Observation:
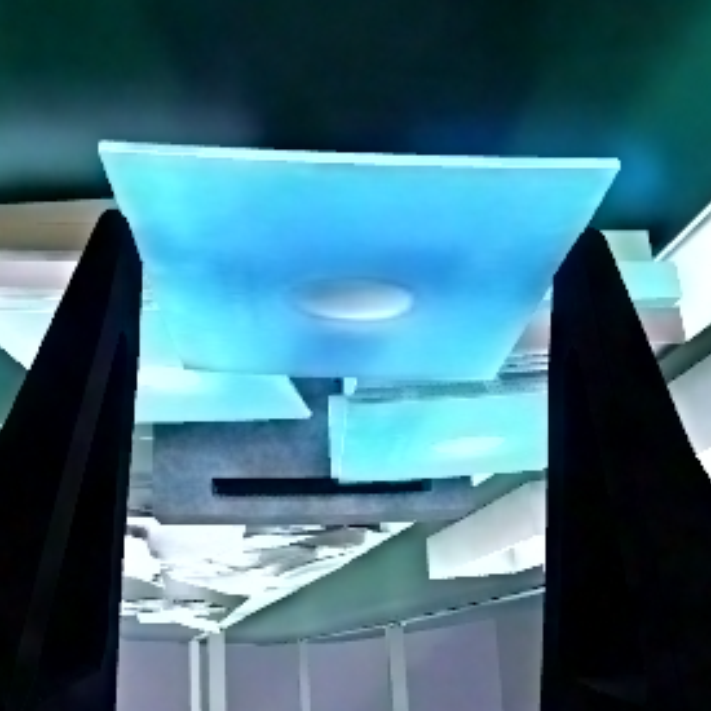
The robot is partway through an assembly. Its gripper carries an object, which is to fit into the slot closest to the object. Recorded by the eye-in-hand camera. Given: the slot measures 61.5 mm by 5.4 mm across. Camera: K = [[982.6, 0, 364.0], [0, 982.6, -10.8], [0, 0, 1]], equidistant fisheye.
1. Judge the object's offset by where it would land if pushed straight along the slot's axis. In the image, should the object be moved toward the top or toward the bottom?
Bottom
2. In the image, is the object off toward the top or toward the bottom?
Top
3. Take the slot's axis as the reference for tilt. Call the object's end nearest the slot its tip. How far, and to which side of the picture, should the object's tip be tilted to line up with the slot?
2.0° to the left
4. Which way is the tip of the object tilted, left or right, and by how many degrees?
Right, 2.0 degrees
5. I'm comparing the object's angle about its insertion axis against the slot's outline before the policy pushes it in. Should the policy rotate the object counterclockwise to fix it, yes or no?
Yes.
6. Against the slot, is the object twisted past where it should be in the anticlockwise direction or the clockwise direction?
clockwise
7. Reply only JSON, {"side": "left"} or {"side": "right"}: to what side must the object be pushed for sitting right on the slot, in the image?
{"side": "right"}
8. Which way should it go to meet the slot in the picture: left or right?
Right
